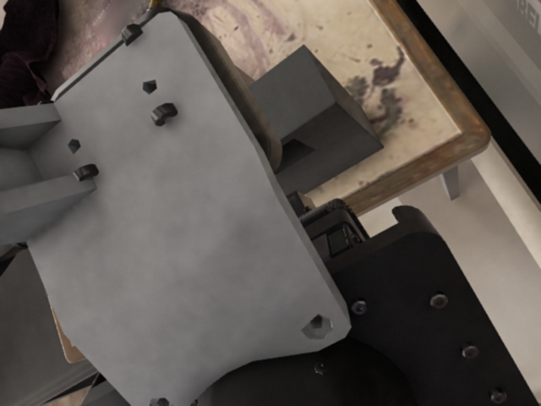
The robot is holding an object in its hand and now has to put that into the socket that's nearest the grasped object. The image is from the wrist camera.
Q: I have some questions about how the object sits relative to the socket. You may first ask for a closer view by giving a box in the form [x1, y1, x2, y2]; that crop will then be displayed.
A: [180, 110, 340, 270]
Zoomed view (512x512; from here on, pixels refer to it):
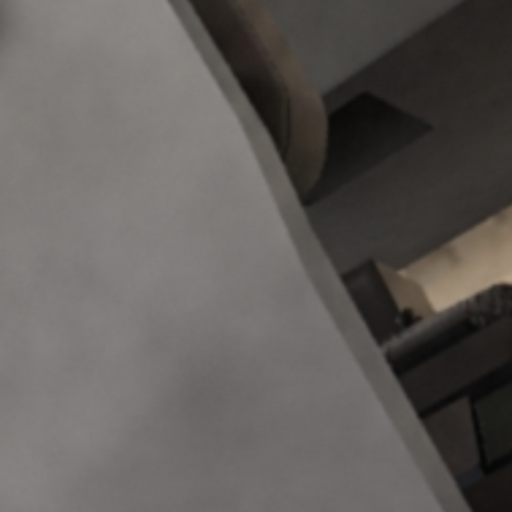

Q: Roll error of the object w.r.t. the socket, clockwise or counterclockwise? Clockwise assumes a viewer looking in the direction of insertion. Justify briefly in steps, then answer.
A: Across its leading end, its midline runs from [262, 345] to [397, 270]
Matched to the socket, that would run from [266, 345] to [394, 269]
So it's rolled about 8° clockwise
Final answer: clockwise

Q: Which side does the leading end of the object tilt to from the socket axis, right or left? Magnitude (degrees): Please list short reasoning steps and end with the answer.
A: Leading end at [328, 308]
10 mm back along its center line: [355, 365]
If it were straight, that would be at [355, 365]
The difference has a component of 0.5 px right
At about 6.54 px/mm, that's 0.5 / 6.54 = 0.1 mm
Its tail end leans asin(0.1 / 10) = 1° that way, so its leading end points left
Final answer: 1 degree left

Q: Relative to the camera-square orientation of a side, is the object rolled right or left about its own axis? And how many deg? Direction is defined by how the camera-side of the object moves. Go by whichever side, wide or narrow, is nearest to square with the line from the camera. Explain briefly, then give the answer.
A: Across its leading end, its midline runs from [262, 345] to [397, 270]
Square to the camera, that would run from [257, 342] to [400, 274]
So it's rolled about 14° left
Final answer: 14 degrees left

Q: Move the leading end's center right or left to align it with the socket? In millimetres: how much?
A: 11.3 mm right

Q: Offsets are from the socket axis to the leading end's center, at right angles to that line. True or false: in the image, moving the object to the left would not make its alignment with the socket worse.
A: False
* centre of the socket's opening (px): [335, 153]
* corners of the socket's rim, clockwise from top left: [226, 182], [365, 90], [435, 127], [310, 206]
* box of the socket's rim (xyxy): [226, 90, 435, 206]
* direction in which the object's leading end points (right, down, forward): [-0.40, -0.87, 0.27]
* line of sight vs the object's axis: 75 degrees
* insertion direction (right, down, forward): [-0.40, -0.88, 0.27]

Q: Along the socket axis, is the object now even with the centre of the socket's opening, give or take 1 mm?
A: no
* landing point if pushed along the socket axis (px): [271, 183]
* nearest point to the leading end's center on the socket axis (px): [394, 277]
